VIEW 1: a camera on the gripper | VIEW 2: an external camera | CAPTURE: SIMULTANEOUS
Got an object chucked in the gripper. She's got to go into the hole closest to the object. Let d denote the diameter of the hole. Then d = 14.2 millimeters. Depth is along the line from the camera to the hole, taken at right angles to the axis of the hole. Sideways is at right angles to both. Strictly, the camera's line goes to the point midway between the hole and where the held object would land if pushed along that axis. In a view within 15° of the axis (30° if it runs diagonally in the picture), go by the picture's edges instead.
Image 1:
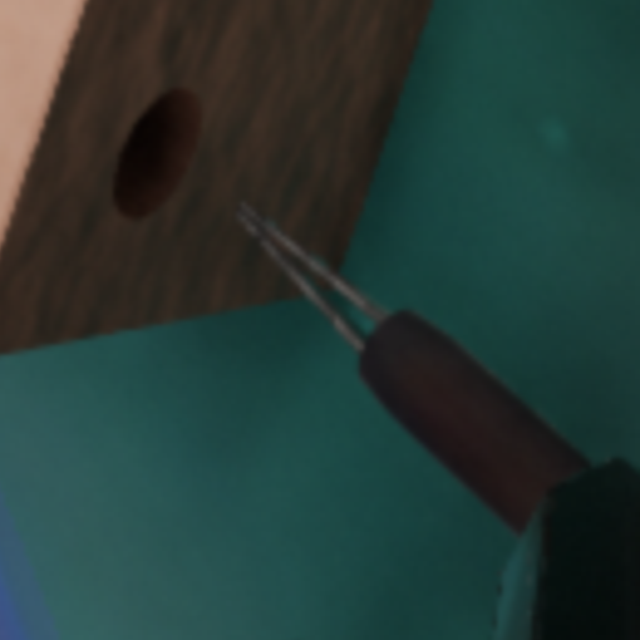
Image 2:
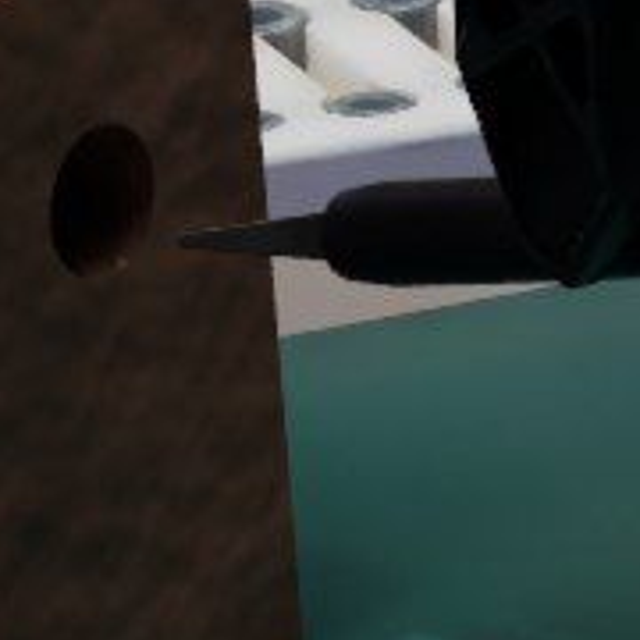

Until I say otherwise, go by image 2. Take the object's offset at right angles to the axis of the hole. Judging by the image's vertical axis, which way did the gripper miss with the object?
Down

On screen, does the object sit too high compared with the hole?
No

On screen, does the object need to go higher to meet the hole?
Yes

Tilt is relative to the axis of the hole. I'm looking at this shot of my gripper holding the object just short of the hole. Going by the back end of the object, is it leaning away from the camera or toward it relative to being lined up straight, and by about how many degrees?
Toward the camera, 13°

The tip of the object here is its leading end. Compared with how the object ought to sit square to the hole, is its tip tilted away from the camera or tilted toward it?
Away from the camera

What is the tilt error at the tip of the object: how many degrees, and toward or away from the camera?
13° away from the camera

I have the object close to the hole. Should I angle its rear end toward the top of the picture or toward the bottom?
Bottom
